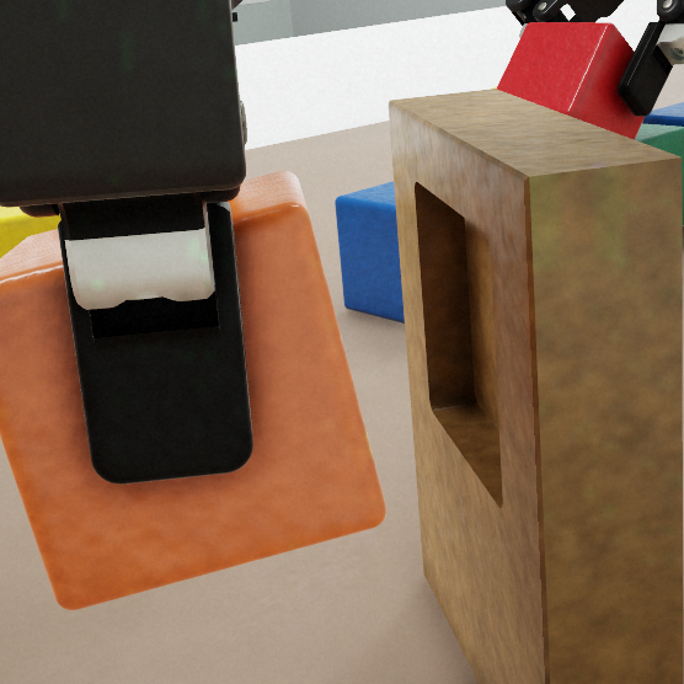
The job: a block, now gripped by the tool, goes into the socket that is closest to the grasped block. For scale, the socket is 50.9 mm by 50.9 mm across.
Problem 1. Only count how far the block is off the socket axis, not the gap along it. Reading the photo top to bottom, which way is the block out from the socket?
Toward the top

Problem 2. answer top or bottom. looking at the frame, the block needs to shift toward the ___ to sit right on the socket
bottom

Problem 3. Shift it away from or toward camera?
Away

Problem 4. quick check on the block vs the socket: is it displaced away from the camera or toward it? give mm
toward the camera, 34.1 mm

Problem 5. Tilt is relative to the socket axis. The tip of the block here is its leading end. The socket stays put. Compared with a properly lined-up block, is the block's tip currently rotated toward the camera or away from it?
The tip is rotated 8° toward the camera.

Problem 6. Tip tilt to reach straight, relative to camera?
8° away from the camera.

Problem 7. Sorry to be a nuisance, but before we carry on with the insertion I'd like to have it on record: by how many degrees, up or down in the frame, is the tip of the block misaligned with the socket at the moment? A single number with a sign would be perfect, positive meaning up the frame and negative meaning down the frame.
+7°

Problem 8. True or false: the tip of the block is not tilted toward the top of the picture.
False
